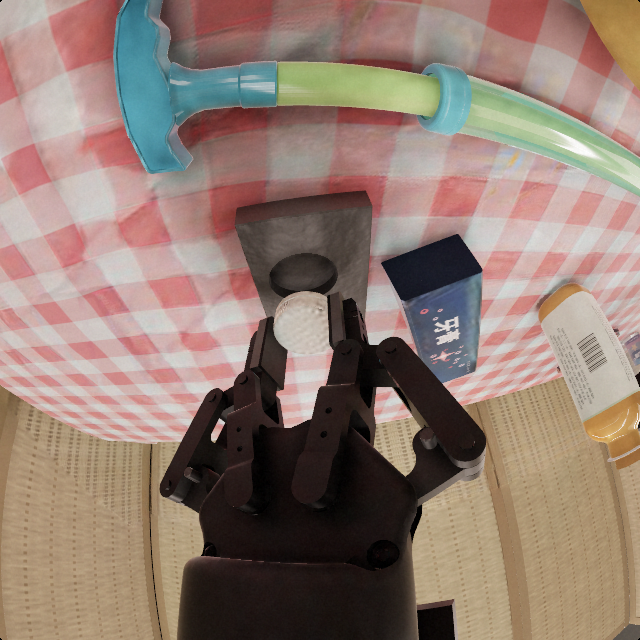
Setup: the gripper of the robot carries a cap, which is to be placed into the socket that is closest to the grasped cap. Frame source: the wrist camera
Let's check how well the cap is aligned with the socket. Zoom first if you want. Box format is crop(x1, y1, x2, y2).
crop(210, 200, 370, 360)
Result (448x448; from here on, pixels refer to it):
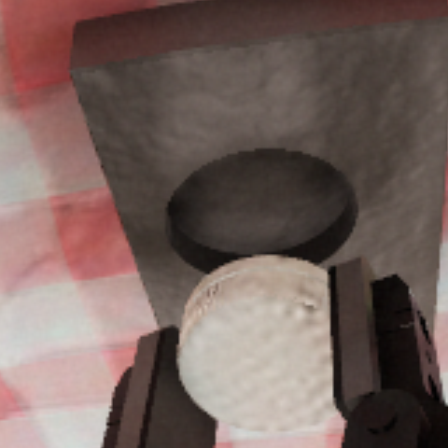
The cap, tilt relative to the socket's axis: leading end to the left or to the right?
right
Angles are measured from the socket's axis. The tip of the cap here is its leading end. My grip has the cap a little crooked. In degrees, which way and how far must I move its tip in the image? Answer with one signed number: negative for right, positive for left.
7°
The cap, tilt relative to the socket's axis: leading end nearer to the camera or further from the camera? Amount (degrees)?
further, 15°
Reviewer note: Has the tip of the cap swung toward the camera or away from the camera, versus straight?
The tip has swung 15° away from the camera.
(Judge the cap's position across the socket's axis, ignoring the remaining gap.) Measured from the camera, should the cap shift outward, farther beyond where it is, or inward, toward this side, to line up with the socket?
Inward
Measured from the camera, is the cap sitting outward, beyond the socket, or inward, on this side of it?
Outward
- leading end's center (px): (272, 327)
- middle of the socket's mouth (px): (261, 220)
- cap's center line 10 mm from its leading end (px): (270, 361)
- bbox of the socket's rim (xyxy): [164, 148, 358, 281]
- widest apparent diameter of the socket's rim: 195 px
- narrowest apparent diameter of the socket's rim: 131 px
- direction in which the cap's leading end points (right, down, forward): [0.01, -0.66, 0.76]
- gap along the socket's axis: 20 mm
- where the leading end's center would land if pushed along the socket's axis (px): (263, 251)
